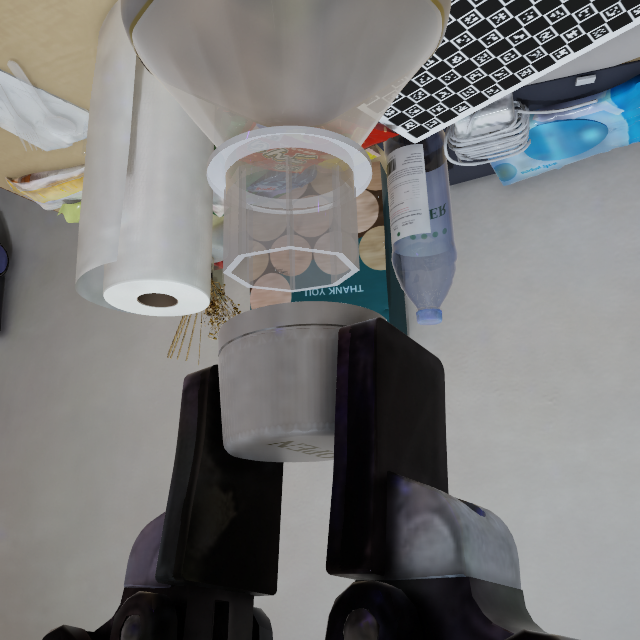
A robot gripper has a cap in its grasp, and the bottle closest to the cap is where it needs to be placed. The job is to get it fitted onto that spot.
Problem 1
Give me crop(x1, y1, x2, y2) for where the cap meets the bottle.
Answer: crop(100, 140, 450, 490)
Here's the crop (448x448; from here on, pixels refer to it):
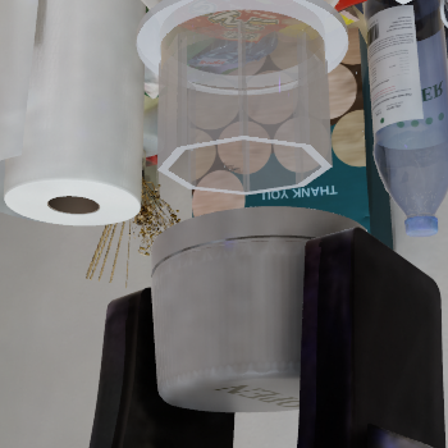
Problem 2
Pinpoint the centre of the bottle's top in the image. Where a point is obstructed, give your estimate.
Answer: (245, 168)
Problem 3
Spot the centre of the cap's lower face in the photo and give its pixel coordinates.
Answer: (261, 247)
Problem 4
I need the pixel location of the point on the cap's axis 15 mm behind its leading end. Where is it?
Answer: (266, 351)
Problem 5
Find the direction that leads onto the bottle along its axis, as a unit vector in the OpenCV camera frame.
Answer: [-0.03, -0.96, 0.27]
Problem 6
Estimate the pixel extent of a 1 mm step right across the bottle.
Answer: 6.7
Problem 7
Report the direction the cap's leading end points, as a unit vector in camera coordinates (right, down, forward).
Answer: [-0.05, -0.94, 0.34]
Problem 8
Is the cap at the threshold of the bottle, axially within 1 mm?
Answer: no
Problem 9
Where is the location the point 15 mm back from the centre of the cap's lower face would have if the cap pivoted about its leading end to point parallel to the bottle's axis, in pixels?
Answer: (263, 353)
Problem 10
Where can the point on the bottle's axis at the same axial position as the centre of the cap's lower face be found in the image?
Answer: (246, 251)
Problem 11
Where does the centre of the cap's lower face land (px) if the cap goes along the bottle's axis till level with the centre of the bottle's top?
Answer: (259, 162)
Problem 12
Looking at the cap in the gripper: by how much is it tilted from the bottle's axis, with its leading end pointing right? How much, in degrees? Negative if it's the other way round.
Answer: -1.2
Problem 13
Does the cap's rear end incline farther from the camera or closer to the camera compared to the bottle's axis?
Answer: closer
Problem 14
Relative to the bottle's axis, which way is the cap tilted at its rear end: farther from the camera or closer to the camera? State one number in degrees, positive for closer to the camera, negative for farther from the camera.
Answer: 4.7
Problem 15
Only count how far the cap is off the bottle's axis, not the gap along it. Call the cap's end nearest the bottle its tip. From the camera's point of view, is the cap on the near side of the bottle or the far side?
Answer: The near side.
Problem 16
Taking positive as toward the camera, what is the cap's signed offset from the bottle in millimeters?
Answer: +2.3 mm
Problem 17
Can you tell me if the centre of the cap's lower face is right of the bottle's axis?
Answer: yes
